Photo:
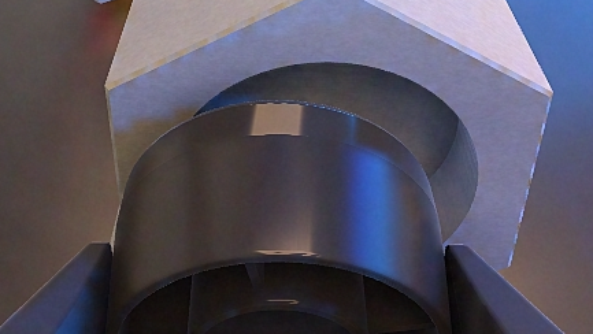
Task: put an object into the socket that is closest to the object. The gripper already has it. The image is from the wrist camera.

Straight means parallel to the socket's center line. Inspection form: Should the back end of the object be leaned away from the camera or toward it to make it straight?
The back end should be leaned 4° toward the camera.
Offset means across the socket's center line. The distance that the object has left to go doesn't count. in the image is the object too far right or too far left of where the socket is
too far left
